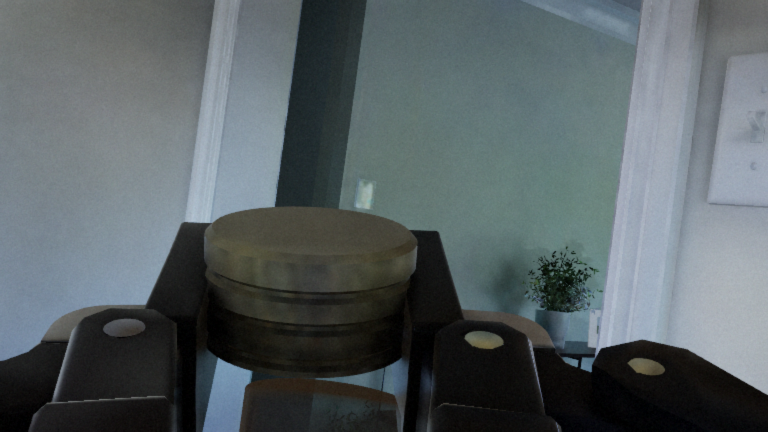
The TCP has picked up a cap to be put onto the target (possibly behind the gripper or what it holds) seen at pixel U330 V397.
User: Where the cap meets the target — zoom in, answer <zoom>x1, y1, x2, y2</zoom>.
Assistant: <zoom>140, 72, 500, 432</zoom>
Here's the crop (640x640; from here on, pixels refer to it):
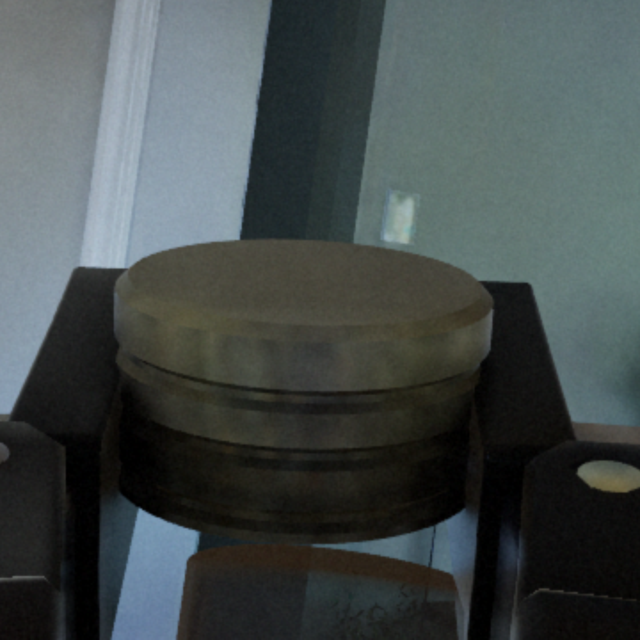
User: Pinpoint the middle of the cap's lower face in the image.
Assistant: [297, 471]
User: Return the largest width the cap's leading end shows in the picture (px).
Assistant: 367
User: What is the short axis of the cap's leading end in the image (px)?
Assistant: 135
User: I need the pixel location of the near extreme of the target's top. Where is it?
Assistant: [336, 613]
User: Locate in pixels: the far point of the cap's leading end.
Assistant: [305, 411]
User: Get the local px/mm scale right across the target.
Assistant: 12.1
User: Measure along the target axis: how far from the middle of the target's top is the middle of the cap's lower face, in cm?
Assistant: 0.78 cm
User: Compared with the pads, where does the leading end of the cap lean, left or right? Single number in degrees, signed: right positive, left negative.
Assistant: 0
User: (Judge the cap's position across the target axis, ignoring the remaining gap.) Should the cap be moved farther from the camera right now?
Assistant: No
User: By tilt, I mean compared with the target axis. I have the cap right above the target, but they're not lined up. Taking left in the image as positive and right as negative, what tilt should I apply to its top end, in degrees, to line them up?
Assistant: -4°
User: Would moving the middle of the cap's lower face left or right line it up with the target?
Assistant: right
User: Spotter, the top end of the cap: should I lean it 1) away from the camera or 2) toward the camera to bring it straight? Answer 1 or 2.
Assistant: 1
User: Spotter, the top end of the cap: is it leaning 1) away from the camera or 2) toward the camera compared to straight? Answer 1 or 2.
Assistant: 2
